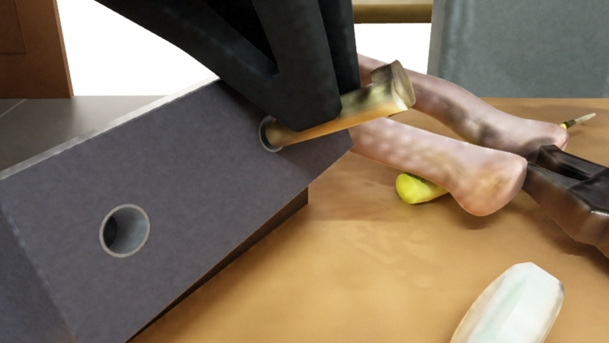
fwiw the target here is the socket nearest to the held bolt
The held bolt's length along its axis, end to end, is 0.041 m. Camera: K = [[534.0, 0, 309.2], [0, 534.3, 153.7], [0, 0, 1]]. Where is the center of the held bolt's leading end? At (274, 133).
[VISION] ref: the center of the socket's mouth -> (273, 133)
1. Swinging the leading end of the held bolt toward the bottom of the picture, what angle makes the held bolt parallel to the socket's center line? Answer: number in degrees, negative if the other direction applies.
-4
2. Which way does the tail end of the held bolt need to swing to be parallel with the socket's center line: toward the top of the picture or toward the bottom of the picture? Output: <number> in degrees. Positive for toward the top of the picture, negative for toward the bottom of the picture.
-4
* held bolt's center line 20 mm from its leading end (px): (332, 115)
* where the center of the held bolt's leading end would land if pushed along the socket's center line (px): (271, 134)
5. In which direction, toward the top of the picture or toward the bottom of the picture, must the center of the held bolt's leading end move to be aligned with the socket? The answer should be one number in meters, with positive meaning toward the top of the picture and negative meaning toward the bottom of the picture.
0.0002
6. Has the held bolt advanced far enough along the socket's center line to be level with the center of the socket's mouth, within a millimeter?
yes
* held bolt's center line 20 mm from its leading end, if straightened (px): (335, 120)
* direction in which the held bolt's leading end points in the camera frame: [-0.73, 0.20, 0.66]
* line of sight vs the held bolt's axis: 46°
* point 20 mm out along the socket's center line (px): (333, 120)
